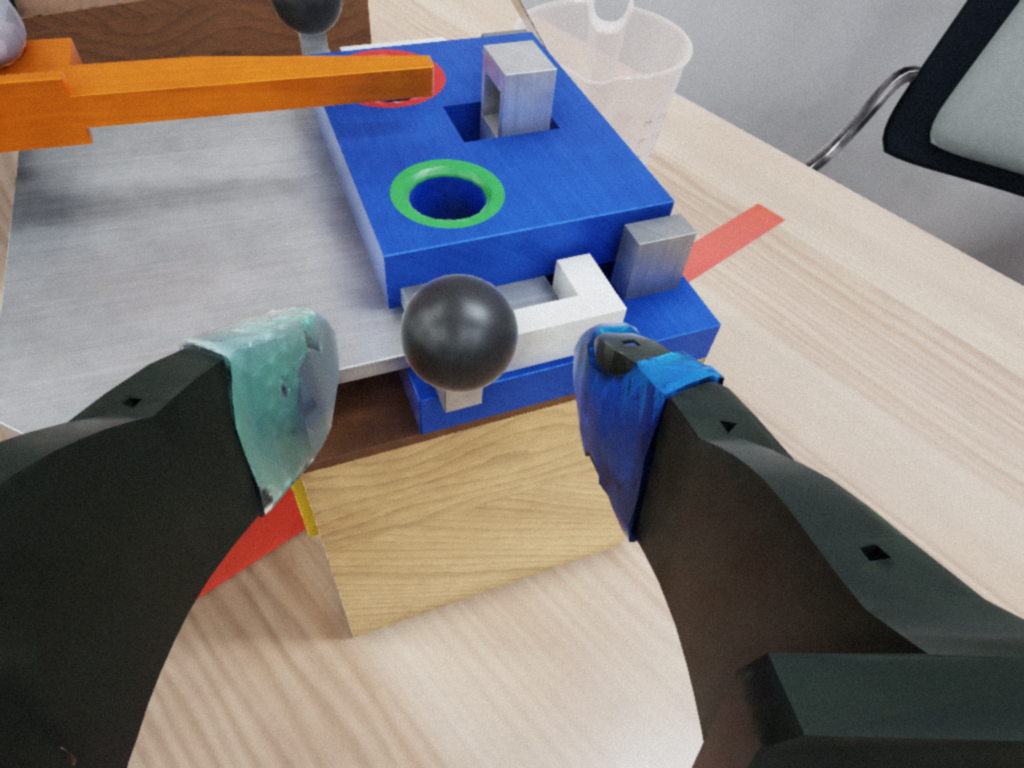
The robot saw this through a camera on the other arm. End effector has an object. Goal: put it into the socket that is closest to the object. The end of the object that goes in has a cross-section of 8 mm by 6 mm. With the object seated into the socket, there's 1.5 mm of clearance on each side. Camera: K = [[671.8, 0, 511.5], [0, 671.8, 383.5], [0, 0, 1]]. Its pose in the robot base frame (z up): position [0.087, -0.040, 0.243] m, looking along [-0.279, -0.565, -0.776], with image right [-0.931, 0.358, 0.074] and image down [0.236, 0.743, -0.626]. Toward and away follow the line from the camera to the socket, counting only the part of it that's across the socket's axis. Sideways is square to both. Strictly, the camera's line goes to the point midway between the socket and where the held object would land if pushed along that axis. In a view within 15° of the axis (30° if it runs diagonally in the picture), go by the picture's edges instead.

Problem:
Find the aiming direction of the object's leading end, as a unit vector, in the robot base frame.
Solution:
[-1.00, 0.04, -0.01]

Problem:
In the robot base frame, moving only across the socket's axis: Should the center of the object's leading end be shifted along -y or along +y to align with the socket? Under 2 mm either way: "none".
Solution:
none

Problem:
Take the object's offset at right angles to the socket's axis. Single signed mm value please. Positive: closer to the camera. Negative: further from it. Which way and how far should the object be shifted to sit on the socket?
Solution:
-5

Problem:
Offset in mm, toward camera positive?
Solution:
5 mm

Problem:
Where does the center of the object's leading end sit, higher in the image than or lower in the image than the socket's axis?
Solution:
Higher

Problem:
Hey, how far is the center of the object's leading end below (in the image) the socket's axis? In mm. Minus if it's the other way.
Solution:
-8

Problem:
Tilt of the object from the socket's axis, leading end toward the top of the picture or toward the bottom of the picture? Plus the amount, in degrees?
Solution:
Down, 2 degrees

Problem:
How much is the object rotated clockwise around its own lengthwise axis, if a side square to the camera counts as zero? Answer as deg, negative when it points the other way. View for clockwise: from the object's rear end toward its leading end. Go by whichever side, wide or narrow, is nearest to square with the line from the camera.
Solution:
33

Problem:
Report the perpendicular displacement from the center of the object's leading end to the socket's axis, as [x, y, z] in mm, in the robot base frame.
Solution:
[0.0, -0.2, -9.8]

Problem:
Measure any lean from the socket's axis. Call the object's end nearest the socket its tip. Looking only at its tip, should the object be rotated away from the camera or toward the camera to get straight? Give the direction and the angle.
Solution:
Away from the camera, 2°

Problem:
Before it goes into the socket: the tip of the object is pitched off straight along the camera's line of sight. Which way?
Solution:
Toward the lens

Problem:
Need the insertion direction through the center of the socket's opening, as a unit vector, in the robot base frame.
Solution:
[-1.00, 0.00, 0.00]
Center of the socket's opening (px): [492, 105]
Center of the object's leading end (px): [431, 75]
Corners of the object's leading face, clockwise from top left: [429, 54], [435, 66], [434, 96], [429, 84]
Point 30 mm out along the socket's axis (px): [380, 119]
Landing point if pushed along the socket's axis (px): [494, 68]
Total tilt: 2 degrees
